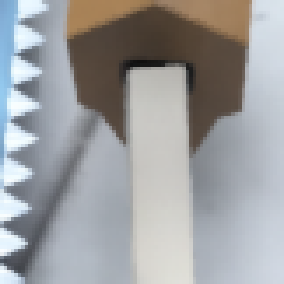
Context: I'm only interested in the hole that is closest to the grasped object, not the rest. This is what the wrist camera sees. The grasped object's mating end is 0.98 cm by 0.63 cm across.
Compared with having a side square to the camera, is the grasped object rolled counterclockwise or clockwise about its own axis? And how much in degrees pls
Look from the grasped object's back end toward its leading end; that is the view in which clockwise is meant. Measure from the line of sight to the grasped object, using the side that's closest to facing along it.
7° clockwise
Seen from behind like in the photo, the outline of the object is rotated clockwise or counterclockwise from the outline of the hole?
clockwise
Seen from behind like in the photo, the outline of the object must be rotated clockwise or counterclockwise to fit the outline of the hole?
counterclockwise
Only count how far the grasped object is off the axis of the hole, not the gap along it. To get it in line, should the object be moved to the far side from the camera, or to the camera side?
To the far side from the camera, 6 mm.
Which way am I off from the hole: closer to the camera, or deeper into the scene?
Closer to the camera.
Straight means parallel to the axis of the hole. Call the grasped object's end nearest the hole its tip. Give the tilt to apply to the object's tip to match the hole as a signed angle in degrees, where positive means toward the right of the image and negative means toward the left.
+7°
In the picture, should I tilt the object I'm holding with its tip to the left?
No
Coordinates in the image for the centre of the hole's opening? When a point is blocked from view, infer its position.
(157, 77)
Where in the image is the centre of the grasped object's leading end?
(154, 75)
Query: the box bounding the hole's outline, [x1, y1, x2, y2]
[122, 59, 191, 93]
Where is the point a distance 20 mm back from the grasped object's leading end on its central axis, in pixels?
(159, 190)
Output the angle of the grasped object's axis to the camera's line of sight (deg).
56
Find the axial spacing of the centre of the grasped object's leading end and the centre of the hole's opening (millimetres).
4
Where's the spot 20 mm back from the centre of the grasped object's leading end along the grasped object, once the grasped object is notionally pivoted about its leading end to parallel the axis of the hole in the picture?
(144, 188)
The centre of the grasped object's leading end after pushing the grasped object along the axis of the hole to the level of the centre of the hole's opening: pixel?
(157, 51)
